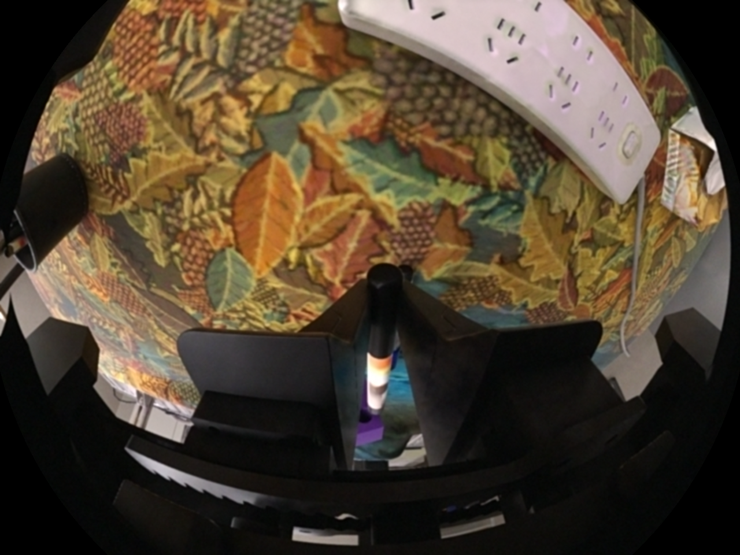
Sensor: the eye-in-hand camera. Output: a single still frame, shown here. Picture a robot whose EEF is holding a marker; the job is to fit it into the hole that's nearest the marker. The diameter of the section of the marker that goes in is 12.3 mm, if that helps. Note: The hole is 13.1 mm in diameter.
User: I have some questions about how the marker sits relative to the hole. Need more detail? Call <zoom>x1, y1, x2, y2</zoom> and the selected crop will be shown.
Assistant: <zoom>320, 350, 420, 450</zoom>
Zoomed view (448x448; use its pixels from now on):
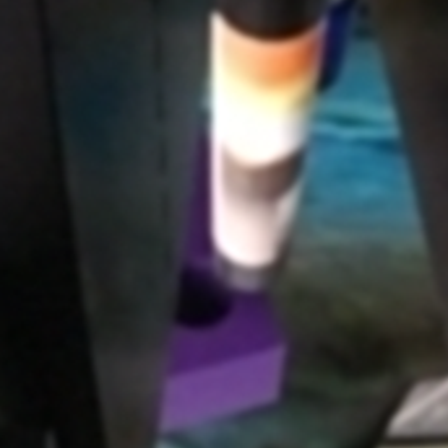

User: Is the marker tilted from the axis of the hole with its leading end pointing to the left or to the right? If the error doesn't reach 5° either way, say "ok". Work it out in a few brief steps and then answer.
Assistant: Leading end at (250, 262)
50 mm back along its center line: (260, 134)
If it were straight, that would be at (257, 128)
The difference has a component of 2.8 px to the right
At about 7.61 px/mm, that's 2.8 / 7.61 = 0.4 mm
Its rear end leans asin(0.4 / 50) = 0° that way
=> ok

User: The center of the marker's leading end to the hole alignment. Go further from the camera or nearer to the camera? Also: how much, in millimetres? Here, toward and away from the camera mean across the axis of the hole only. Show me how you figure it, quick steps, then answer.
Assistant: Leading end at (250, 262), hole at (196, 292)
Gap along the axis ≈ 1.9 mm
Pushed straight in, it lands at (250, 266)
Its miss has a component of 26.3 px further from the camera
Scale that way ≈ 5.36 px/mm
Offset = 26.3 / 5.36 = 4.9 mm
=> Nearer, 4.9 mm

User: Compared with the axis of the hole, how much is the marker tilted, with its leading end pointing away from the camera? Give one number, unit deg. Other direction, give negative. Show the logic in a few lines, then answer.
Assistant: If it were straight, the marker would be seen about 21° from end-on
It's seen about 20° from end-on
Its rear end leans 21 - 20 = 1° nearer to the camera, so its leading end points further from the camera
=> 1

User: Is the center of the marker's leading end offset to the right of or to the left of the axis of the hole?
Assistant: Right

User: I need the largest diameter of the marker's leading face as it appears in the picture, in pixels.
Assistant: 70 px

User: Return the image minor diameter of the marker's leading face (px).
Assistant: 62 px

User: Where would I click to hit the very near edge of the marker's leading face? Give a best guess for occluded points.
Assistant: (251, 293)

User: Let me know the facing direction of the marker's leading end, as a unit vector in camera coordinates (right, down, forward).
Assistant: [-0.01, 0.75, 0.66]

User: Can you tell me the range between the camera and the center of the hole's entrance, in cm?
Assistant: 20.5 cm

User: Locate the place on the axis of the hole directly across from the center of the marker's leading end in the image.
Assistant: (196, 288)
